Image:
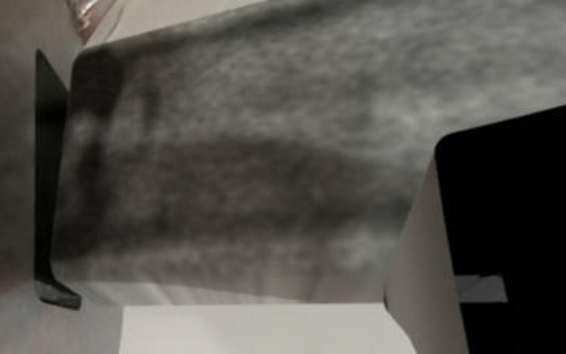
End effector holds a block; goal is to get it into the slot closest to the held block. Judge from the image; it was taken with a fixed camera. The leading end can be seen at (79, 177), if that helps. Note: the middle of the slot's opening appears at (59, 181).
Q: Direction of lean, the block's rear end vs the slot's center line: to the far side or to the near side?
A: near side
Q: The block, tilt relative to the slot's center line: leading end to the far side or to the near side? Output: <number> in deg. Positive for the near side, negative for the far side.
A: -4
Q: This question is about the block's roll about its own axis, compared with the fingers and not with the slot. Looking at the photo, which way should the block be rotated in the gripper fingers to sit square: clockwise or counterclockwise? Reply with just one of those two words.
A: counterclockwise
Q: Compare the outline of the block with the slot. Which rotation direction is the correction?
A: Counterclockwise
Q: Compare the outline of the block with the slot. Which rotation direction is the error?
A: Clockwise
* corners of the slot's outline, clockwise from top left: (35, 41), (76, 104), (82, 312), (34, 300)
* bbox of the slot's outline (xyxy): [34, 41, 82, 312]
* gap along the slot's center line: 4.2 mm
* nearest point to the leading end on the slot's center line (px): (79, 178)
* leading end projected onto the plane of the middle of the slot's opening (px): (58, 180)
